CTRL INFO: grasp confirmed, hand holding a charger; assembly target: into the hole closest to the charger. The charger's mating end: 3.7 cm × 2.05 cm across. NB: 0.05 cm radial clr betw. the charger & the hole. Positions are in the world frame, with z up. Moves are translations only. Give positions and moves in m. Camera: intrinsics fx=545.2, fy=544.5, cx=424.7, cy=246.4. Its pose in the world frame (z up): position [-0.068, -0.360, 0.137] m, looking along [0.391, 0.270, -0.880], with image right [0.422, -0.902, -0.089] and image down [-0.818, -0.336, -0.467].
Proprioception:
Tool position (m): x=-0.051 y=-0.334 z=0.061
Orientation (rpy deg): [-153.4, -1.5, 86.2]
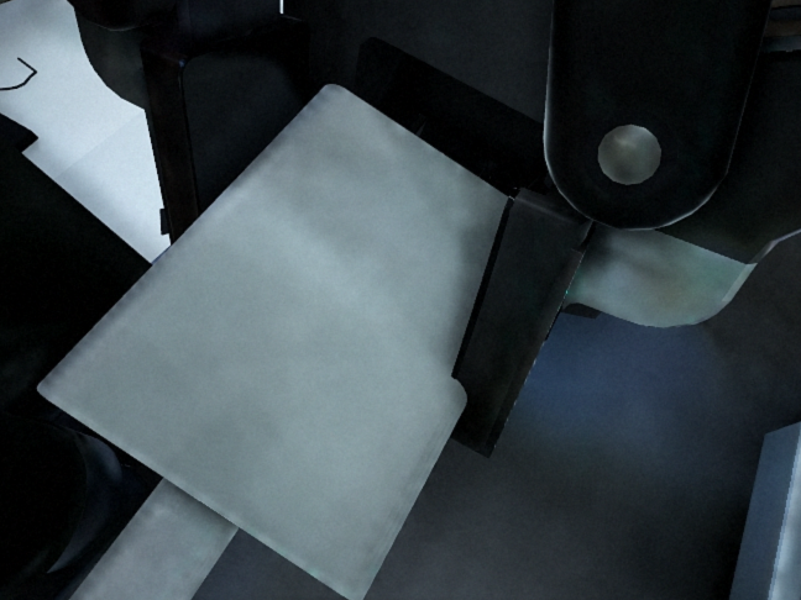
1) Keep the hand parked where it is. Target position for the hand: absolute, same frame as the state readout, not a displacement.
x=-0.051 y=-0.334 z=0.061
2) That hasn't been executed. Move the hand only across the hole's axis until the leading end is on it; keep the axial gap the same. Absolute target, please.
x=-0.051 y=-0.334 z=0.061
